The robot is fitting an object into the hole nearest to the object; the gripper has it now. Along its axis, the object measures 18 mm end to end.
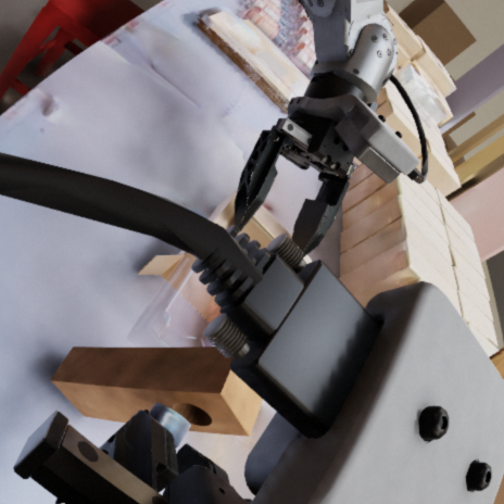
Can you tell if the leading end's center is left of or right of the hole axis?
Left
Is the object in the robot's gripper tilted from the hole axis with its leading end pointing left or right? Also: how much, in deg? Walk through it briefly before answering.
Leading end at (172, 414)
10 mm back along its center line: (160, 434)
If it were straight, that would be at (163, 434)
The difference has a component of 2.7 px left
At about 2.5 px/mm, that's 2.7 / 2.5 = 1.1 mm
Its back end leans asin(1.1 / 10) = 6° that way, so its leading end points right
Final answer: Right, 6 degrees
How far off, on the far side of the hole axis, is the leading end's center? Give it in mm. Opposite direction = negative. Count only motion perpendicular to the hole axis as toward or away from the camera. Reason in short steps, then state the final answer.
Leading end at (172, 414), hole at (192, 414)
Gap along the axis ≈ 7.0 mm
Pushed straight in, it lands at (179, 401)
Its miss has a component of 6.8 px closer to the camera
Scale that way ≈ 1.05 px/mm
Offset = 6.8 / 1.05 = 6.5 mm
Final answer: -6.5
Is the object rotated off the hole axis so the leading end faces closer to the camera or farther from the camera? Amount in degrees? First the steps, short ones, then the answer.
If it were straight, the object would be seen about 65° from end-on
It's seen about 78° from end-on
Its back end leans 78 - 65 = 13° farther from the camera, so its leading end points closer to the camera
Final answer: Closer, 13 degrees
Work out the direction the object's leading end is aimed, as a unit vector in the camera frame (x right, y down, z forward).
[0.49, -0.70, 0.52]
